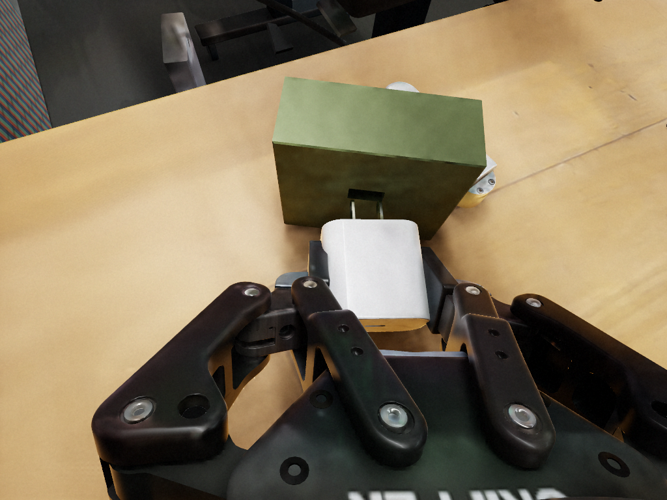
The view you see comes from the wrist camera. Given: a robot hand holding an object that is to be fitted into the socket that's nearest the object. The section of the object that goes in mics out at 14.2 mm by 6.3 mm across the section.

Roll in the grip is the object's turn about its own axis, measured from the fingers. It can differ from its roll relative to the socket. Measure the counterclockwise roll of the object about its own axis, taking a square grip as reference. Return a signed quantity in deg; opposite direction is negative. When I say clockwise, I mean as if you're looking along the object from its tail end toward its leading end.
1.5
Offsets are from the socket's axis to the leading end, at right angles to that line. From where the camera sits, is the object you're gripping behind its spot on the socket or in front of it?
Behind
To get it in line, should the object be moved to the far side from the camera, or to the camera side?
To the camera side, 3.2 mm.
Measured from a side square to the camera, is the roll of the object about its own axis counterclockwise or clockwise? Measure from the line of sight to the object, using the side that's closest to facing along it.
clockwise
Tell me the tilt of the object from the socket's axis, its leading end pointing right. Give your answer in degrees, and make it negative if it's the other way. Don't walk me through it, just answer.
-7.5
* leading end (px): (365, 201)
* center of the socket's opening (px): (365, 195)
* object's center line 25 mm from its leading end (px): (369, 251)
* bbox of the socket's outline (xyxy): [347, 188, 385, 201]
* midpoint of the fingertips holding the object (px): (366, 261)
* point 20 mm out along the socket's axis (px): (362, 234)
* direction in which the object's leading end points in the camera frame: [-0.03, -0.92, 0.39]
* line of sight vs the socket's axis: 58.7°
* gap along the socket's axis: 1.5 mm
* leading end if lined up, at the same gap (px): (365, 198)
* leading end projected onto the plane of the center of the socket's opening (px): (365, 198)
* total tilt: 7.5°
